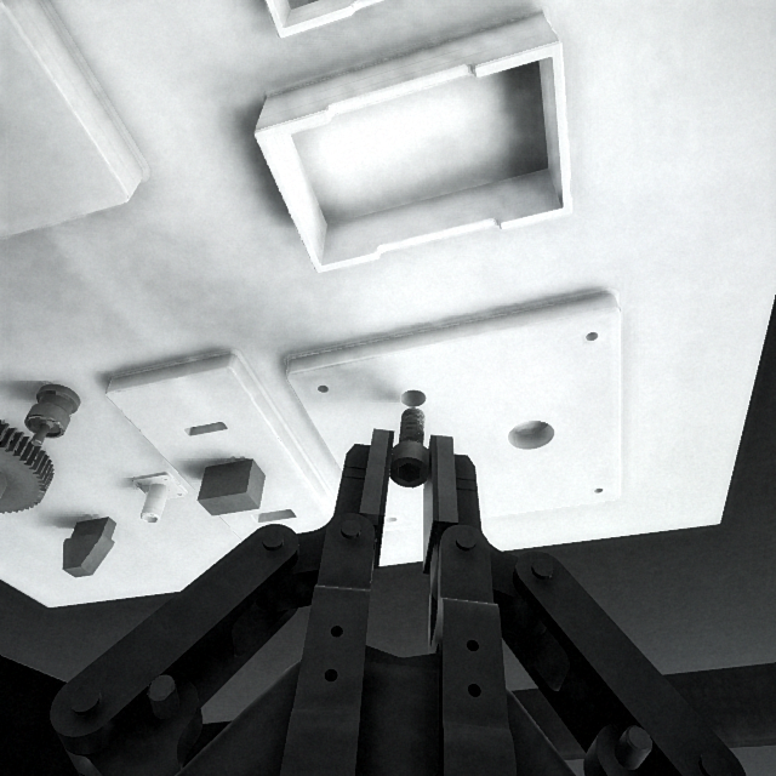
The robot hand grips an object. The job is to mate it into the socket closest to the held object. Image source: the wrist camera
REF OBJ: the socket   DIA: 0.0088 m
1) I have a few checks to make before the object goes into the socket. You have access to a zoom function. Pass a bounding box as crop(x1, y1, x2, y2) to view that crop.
crop(360, 360, 490, 490)
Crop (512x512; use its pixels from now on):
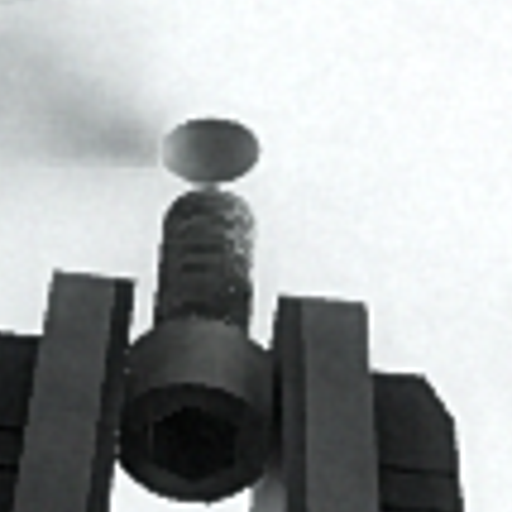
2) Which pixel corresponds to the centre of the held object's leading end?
(209, 224)
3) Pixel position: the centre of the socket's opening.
(209, 152)
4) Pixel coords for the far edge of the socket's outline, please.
(210, 185)
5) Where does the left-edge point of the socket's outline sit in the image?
(159, 153)
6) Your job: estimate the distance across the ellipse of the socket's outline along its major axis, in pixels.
100 px
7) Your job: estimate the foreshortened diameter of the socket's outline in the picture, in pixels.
66 px
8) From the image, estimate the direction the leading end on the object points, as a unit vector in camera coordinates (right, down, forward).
[0.08, -0.56, 0.82]
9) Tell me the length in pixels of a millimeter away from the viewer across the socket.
7.5
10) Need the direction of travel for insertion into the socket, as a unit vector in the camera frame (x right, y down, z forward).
[0.01, -0.73, 0.68]
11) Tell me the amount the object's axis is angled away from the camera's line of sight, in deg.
37°
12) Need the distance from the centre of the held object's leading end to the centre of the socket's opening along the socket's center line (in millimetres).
8.3 mm
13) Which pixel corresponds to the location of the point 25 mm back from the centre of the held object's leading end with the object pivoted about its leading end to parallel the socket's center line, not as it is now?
(216, 463)
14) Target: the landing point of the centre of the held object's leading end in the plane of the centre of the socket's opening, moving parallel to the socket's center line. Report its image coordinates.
(207, 153)
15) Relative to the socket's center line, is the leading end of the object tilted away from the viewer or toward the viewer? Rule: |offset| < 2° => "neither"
Away
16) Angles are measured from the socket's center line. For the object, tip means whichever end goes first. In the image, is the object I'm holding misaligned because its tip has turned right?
Yes
